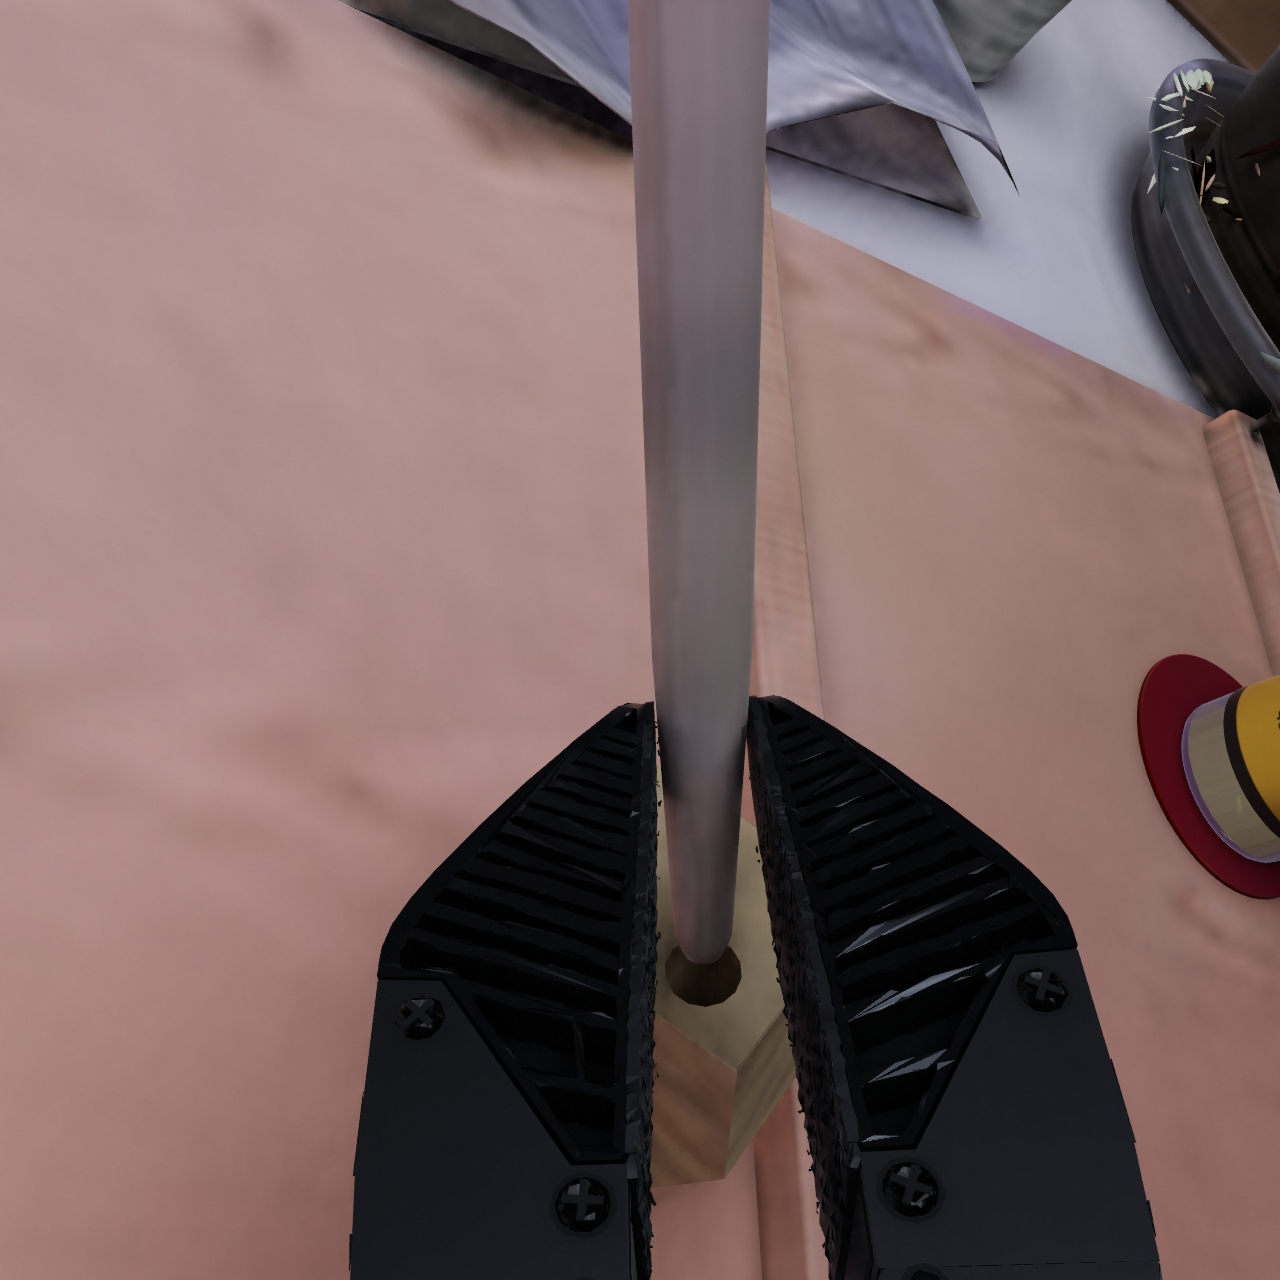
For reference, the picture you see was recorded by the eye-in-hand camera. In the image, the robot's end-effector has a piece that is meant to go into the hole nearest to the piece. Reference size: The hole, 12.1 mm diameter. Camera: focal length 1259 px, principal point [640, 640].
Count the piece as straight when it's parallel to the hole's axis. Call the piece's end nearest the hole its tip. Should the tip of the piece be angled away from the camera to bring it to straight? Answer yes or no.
yes
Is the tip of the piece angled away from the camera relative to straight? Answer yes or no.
no
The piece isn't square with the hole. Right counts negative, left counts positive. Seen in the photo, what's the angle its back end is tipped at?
2°
